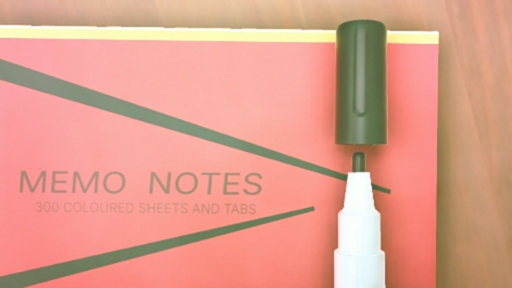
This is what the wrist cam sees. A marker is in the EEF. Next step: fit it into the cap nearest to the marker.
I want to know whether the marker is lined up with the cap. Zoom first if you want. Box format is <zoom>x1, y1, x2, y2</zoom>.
<zoom>300, 120, 420, 240</zoom>
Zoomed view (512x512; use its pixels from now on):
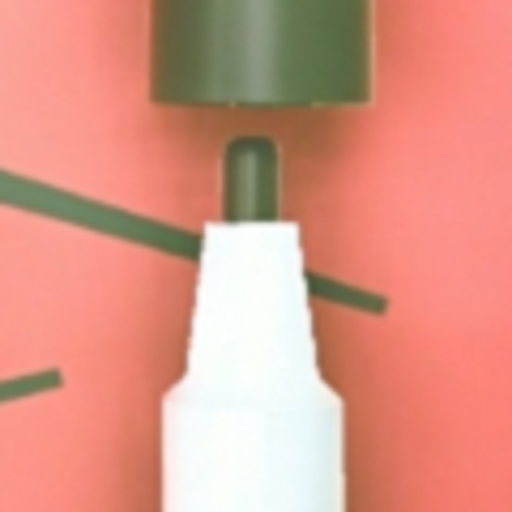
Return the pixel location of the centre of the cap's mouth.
[258, 105]
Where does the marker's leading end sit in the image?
[250, 136]
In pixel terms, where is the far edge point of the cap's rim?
[258, 106]
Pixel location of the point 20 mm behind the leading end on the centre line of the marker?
[251, 428]
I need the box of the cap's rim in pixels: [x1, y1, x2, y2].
[166, 105, 351, 106]
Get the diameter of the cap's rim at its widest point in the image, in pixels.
185 px
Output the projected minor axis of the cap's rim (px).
2 px
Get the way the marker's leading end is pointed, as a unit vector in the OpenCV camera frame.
[0.00, -1.00, 0.01]
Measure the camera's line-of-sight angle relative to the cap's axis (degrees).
90 degrees
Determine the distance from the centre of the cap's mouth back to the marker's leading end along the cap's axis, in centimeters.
0.21 cm
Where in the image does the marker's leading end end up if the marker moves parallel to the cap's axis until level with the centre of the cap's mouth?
[250, 105]
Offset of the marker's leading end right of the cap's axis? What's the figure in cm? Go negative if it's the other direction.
-0.05
